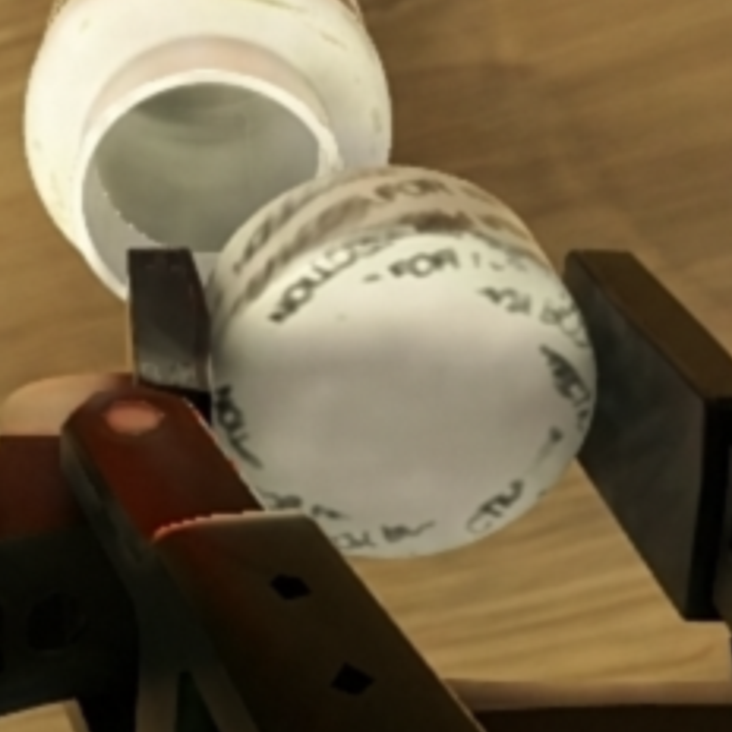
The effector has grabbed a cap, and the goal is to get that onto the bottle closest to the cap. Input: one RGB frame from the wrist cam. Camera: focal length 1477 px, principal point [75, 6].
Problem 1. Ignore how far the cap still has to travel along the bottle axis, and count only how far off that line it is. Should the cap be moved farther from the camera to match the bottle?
No
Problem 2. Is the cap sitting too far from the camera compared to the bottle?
Yes
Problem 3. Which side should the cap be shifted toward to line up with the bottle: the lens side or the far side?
the lens side
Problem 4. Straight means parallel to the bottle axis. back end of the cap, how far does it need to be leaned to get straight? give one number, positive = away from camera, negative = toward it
-3.9°
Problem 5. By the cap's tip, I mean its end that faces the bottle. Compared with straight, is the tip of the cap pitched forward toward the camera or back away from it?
The tip is pitched forward toward the camera.
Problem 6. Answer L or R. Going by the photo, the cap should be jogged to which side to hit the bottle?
L
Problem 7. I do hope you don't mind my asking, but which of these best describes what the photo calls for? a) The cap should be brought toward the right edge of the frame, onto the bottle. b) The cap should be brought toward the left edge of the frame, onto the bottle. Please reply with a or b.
b
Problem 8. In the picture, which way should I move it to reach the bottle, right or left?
left
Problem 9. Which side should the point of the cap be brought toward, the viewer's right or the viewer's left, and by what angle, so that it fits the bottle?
The viewer's right, 3.3°
